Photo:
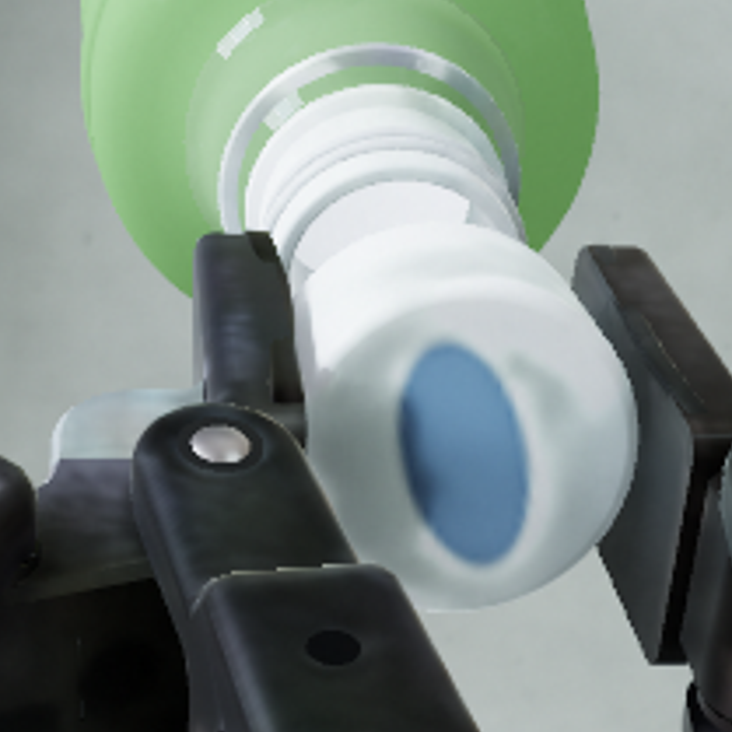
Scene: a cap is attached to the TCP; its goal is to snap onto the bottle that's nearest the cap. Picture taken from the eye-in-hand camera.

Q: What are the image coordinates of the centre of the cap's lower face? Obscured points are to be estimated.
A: [429, 381]

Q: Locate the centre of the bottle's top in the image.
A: [398, 284]

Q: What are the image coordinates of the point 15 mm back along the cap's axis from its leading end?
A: [460, 446]

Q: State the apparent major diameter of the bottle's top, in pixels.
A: 259 px

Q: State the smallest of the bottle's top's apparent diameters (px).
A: 230 px

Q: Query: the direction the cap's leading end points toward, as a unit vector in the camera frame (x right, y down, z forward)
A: [-0.10, -0.32, 0.94]

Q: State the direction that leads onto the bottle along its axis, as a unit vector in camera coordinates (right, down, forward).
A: [-0.08, -0.43, 0.90]

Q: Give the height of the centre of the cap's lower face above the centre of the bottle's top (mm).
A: 20.9 mm

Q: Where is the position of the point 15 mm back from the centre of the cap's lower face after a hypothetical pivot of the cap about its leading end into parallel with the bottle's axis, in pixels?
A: [456, 467]

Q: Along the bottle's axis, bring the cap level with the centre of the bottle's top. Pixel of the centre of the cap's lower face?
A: [398, 283]

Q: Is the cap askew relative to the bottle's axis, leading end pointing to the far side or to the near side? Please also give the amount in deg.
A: Far side, 7°

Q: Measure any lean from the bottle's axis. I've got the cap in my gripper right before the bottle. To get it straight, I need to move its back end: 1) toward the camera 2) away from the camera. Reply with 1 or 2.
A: 2

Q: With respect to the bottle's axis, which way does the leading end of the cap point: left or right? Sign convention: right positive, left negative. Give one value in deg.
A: -3

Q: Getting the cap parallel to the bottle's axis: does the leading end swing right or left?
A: Right

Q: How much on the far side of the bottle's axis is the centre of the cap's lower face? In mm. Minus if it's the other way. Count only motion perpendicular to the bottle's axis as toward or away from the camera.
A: -0.2

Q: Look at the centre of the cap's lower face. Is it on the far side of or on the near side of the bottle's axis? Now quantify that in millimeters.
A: Near side, 0.2 mm
